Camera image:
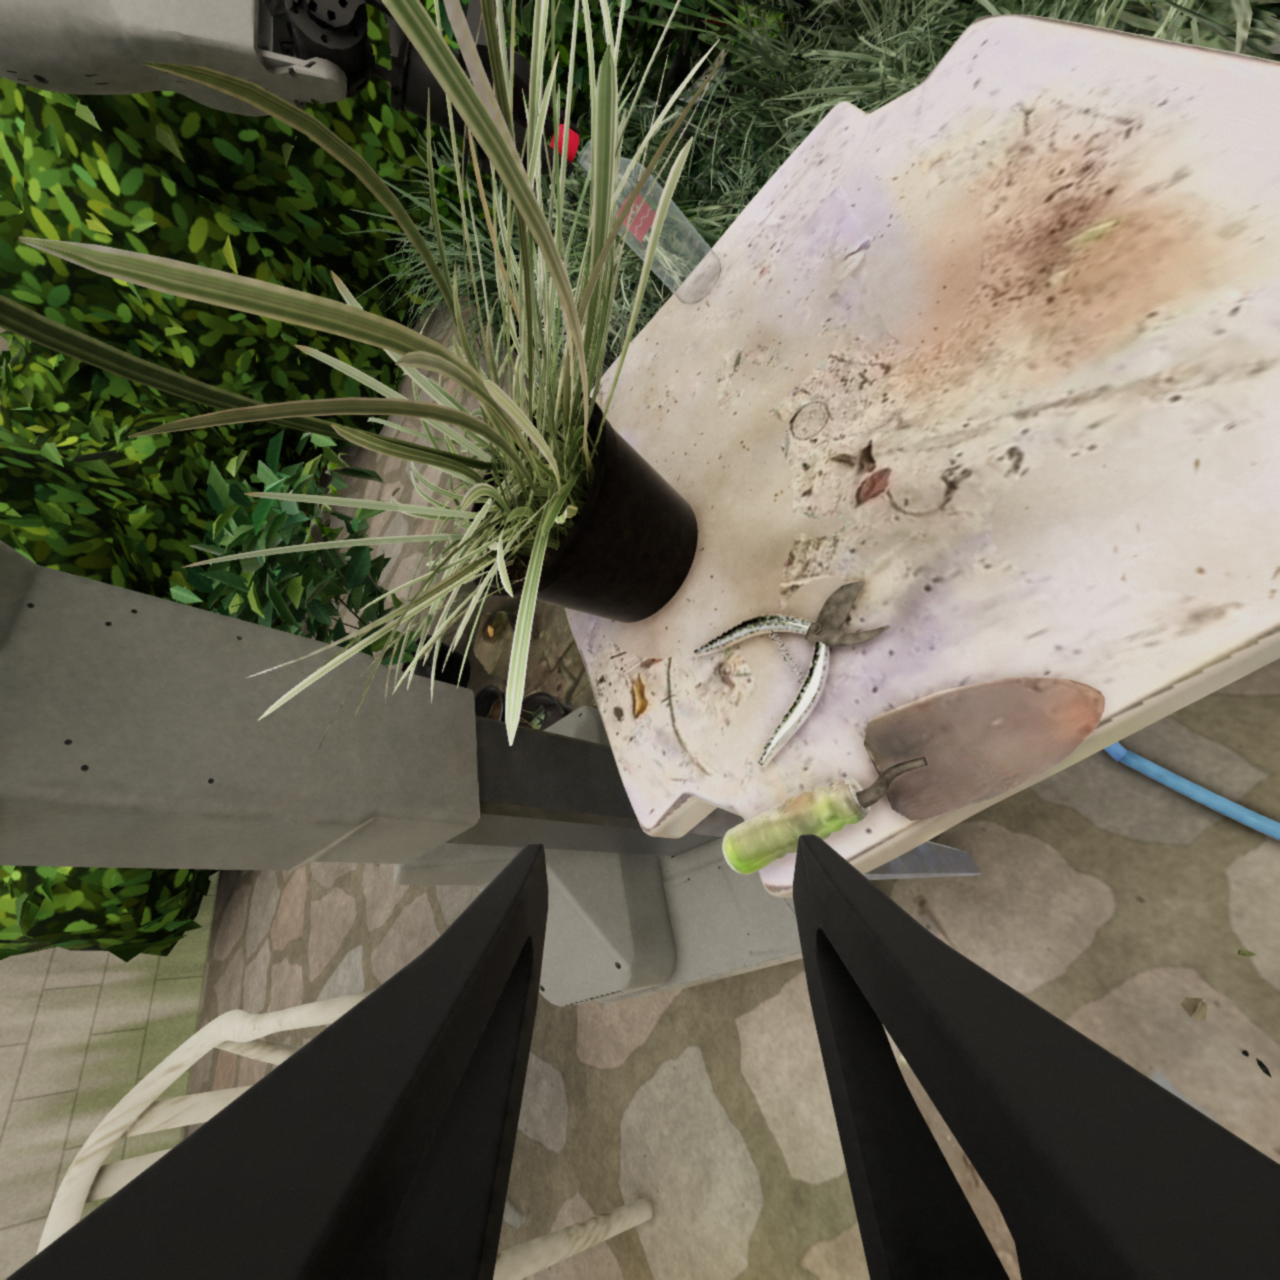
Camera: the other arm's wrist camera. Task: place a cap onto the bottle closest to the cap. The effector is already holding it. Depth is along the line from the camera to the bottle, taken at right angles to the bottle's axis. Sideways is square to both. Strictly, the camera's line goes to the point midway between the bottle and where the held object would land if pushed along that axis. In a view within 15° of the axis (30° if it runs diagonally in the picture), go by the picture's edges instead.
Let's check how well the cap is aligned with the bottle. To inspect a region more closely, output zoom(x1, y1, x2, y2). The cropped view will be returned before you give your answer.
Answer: zoom(510, 130, 610, 230)
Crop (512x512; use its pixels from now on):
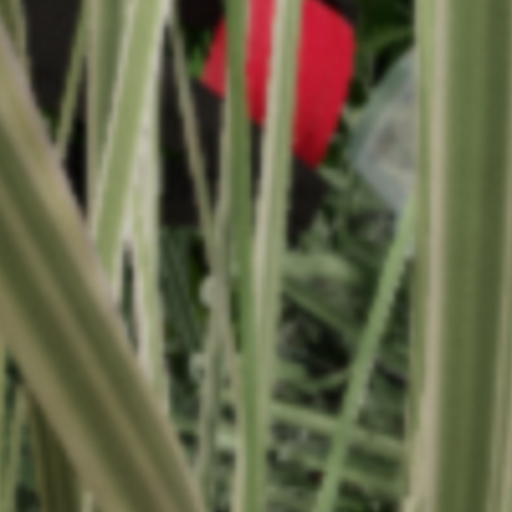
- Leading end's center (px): [312, 115]
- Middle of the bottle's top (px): [391, 104]
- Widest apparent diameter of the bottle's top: 148 px
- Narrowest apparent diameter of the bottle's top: 44 px
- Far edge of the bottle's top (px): [375, 88]
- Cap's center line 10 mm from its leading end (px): [266, 83]
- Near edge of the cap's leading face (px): [331, 137]
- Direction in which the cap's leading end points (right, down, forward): [0.80, 0.14, 0.58]
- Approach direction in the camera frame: [0.67, 0.28, 0.68]
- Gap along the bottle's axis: 10.0 mm
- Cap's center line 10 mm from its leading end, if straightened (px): [272, 71]
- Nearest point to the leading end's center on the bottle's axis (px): [353, 60]
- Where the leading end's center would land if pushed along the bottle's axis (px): [350, 158]
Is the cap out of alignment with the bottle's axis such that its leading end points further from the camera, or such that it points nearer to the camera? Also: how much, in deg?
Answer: 0°
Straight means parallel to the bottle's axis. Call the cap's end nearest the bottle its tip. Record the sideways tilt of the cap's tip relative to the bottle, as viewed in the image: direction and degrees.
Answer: Right, 13°
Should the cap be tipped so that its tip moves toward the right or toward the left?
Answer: Its tip should move toward the left.
